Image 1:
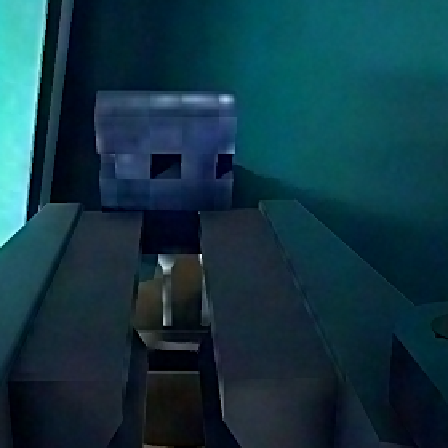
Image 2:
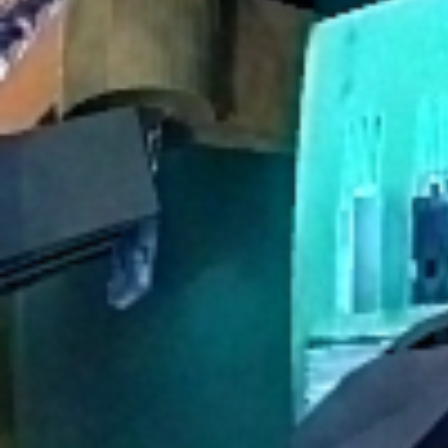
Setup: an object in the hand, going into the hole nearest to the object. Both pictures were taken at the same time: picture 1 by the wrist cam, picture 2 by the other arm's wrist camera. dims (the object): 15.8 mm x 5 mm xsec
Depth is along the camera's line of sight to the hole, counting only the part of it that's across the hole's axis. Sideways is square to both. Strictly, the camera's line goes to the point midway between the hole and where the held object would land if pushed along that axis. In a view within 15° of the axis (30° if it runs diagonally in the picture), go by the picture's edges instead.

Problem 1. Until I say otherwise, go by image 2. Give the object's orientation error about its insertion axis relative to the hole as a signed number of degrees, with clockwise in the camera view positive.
-2°

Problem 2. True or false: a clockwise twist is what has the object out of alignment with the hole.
False

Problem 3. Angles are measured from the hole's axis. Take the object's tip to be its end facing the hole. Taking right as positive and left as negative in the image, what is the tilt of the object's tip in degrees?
12°

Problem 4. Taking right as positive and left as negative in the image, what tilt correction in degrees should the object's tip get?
-12°

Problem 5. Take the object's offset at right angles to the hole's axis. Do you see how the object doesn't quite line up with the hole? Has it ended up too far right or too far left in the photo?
It's ended up too far right.

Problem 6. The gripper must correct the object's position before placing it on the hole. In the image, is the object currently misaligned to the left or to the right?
To the right

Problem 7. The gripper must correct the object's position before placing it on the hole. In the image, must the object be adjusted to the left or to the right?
To the left

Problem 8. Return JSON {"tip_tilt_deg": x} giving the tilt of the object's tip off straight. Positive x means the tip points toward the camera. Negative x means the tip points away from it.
{"tip_tilt_deg": -4}
